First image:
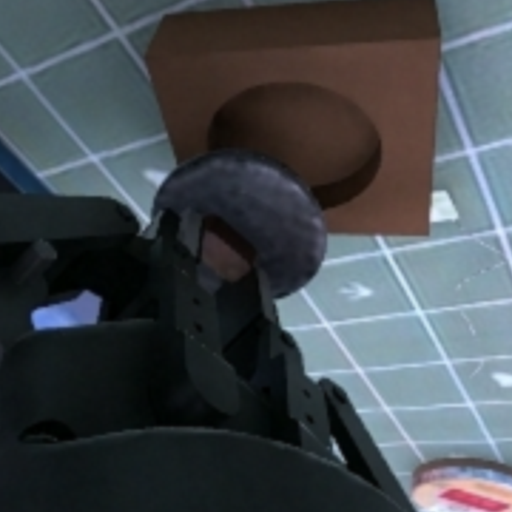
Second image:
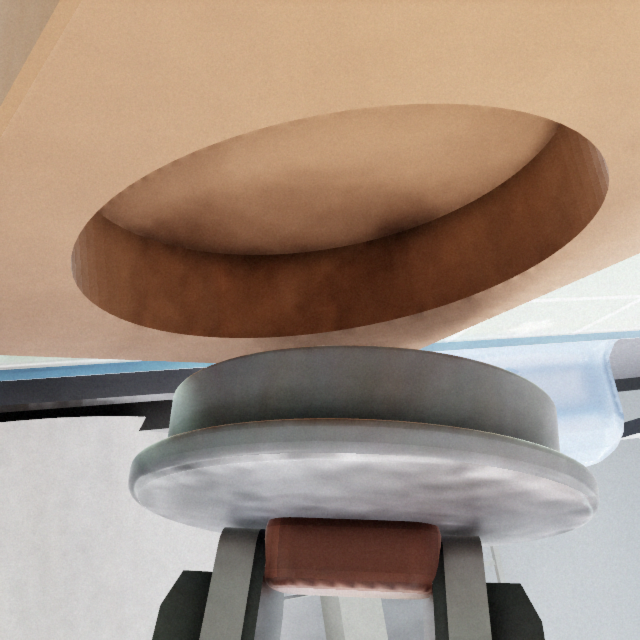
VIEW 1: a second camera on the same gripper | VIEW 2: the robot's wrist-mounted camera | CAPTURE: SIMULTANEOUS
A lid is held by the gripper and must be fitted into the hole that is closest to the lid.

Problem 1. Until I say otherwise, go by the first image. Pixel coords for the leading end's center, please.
(244, 212)
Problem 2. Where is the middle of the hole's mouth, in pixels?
(291, 153)
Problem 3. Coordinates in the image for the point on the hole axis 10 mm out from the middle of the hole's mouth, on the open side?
(288, 173)
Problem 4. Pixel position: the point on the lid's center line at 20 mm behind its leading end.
(231, 247)
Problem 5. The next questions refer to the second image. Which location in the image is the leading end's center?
(361, 416)
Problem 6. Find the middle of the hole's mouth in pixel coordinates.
(342, 255)
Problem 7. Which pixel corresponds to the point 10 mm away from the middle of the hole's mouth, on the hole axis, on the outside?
(356, 336)
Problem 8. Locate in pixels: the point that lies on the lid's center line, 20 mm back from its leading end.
(357, 566)
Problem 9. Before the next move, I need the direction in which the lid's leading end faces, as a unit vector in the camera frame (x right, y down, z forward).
[0.05, -0.91, 0.42]
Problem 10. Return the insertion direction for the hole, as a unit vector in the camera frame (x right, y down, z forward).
[-0.16, -0.94, 0.30]
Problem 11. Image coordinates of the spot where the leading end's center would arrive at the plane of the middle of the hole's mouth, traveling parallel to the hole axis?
(343, 312)
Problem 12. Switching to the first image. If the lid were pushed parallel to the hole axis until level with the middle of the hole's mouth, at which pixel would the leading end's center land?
(250, 181)
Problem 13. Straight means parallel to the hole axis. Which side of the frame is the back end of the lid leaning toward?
Left
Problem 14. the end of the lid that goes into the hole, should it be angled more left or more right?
left
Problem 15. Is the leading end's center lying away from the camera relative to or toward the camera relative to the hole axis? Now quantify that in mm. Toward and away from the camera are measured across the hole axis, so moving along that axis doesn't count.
Away, 17.8 mm
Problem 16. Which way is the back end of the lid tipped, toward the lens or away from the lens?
Toward the lens
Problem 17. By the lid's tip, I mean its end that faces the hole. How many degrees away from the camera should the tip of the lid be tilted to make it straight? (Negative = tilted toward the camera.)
-13°
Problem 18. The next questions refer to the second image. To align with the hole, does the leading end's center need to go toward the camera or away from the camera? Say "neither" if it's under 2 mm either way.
Toward
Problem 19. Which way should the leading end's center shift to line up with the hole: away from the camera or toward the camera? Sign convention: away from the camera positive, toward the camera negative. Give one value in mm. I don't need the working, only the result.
-21.9
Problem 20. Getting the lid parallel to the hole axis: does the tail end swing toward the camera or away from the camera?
Away
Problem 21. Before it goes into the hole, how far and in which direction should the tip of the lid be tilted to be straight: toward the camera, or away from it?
8° toward the camera
